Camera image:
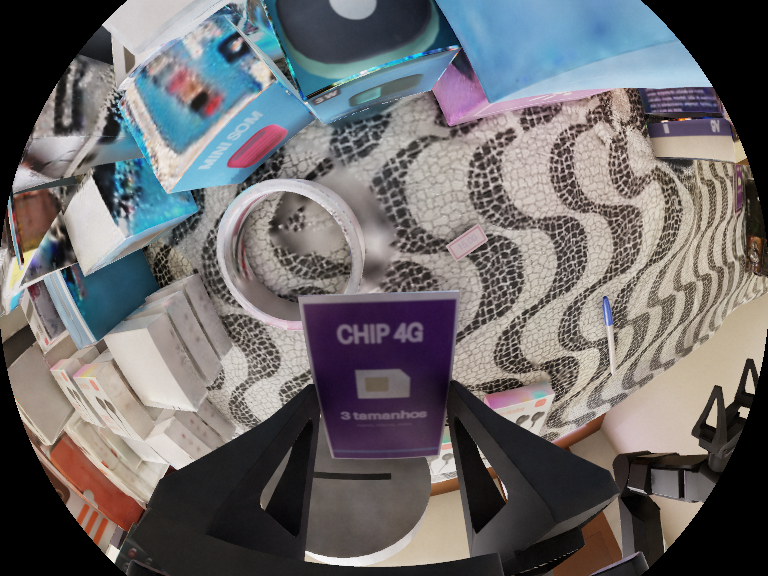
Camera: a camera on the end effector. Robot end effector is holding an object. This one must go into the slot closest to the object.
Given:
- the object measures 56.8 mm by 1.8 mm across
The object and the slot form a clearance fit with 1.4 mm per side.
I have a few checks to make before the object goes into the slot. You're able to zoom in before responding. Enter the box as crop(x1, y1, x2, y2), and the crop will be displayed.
crop(170, 210, 530, 570)
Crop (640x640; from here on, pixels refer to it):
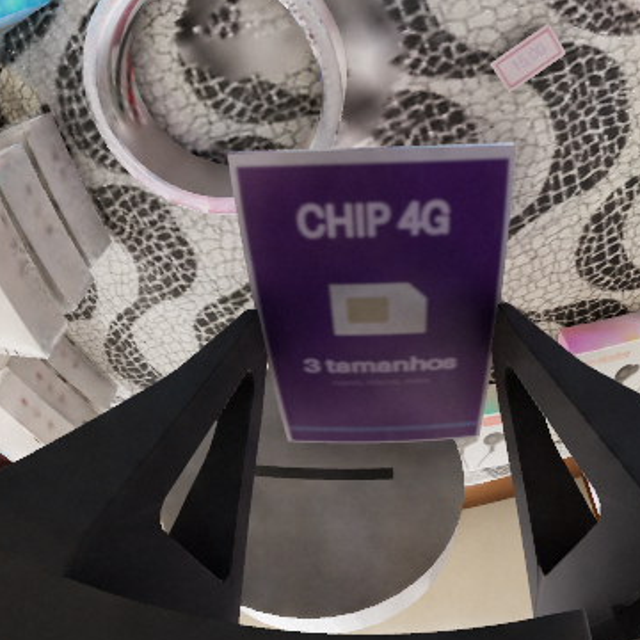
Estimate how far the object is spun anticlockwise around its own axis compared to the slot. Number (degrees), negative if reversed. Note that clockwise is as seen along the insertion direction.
-0.4
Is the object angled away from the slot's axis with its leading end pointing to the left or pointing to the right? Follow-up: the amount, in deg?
left, 1.1°
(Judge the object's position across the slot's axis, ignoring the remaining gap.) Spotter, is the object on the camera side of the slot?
Yes
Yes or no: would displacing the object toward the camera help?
No
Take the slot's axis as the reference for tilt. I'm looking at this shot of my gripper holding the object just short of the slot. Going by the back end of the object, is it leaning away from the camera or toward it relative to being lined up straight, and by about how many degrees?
Away from the camera, 4.1°
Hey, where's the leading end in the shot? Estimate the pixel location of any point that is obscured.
(383, 440)
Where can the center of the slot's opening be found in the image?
(305, 473)
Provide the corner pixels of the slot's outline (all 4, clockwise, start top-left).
(223, 461), (393, 467), (393, 479), (221, 472)
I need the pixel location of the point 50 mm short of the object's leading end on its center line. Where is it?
(377, 317)
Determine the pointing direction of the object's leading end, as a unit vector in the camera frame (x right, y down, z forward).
[0.03, 0.95, 0.31]
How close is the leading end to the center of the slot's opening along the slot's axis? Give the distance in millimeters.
26.6 mm
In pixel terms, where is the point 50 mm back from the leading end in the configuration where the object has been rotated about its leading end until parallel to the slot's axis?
(376, 327)
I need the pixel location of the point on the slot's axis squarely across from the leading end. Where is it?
(292, 435)
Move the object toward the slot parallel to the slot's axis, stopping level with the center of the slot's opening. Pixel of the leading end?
(385, 477)
